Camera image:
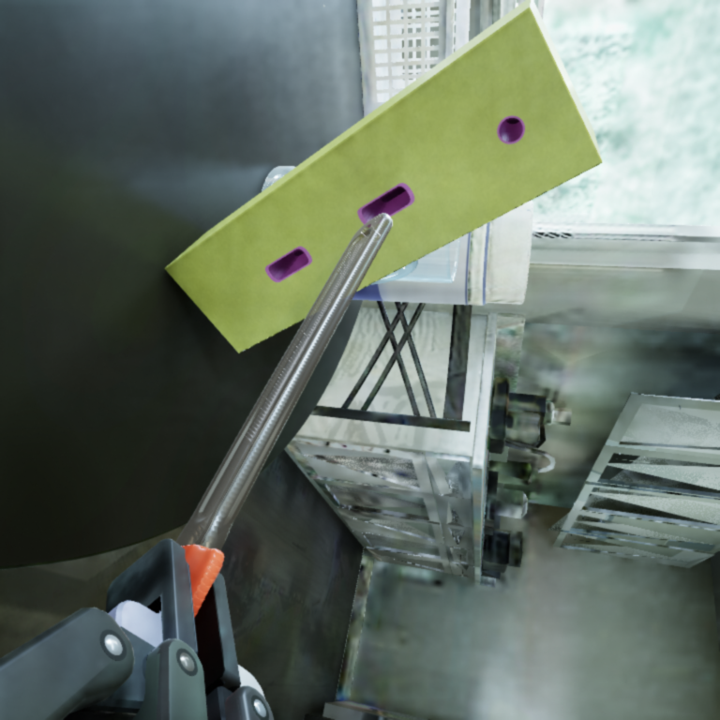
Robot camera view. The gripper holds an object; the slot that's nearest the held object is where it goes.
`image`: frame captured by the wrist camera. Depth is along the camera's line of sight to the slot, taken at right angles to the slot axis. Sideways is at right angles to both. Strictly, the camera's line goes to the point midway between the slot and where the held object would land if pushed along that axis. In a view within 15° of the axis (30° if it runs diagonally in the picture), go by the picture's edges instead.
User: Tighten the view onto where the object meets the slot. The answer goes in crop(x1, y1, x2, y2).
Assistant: crop(260, 170, 460, 370)
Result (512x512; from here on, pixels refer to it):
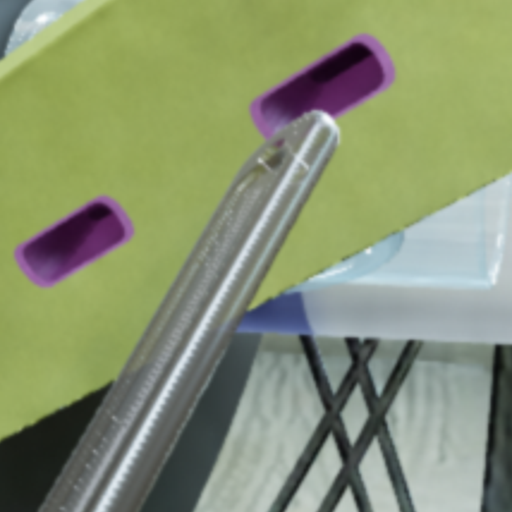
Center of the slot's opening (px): (321, 92)
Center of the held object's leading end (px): (302, 132)
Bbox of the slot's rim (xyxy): [253, 36, 391, 146]
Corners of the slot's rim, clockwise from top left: (253, 104), (363, 36), (391, 80), (281, 146)
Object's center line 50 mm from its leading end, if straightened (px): (230, 255)
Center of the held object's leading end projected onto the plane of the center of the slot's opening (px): (313, 113)

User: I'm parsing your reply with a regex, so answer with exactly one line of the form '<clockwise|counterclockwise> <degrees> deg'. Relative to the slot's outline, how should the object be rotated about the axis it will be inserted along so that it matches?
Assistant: clockwise 4 deg

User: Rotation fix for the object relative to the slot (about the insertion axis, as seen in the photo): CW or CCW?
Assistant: CW

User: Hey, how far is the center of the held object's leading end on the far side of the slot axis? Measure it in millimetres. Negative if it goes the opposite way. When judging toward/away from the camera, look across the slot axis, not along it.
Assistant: 4.4

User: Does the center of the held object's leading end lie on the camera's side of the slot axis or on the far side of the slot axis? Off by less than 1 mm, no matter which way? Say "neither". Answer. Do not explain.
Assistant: Far side

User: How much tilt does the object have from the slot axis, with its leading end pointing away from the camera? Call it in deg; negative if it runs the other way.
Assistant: -11

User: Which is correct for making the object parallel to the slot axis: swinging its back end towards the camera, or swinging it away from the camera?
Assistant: Towards
